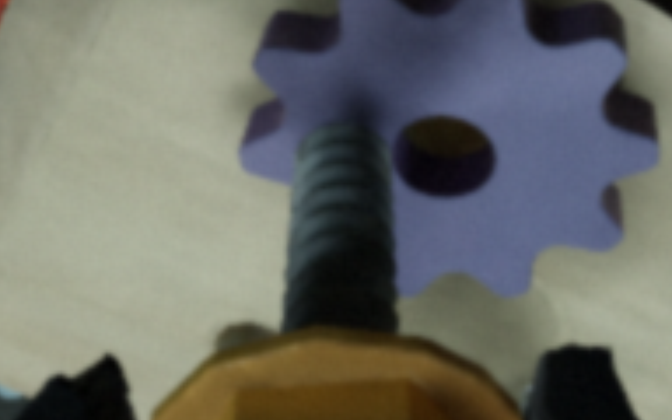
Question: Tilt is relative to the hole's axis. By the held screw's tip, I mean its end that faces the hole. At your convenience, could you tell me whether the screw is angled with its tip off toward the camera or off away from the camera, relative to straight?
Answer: Away

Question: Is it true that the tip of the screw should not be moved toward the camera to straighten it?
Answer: No

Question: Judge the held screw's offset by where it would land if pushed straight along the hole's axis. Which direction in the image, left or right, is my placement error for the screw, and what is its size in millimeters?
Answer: Left, 12.1 mm

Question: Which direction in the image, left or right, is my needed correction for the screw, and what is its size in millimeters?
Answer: Right, 12.1 mm

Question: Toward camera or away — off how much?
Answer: 2.3 mm toward the camera.

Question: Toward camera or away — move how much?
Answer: 2.3 mm away from the camera.

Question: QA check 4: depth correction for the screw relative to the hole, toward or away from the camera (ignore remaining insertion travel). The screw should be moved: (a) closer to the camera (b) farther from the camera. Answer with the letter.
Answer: b

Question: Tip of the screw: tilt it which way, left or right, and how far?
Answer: 7° to the right

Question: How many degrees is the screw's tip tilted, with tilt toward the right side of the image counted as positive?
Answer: -7°

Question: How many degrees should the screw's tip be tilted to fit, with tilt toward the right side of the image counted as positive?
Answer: 7°
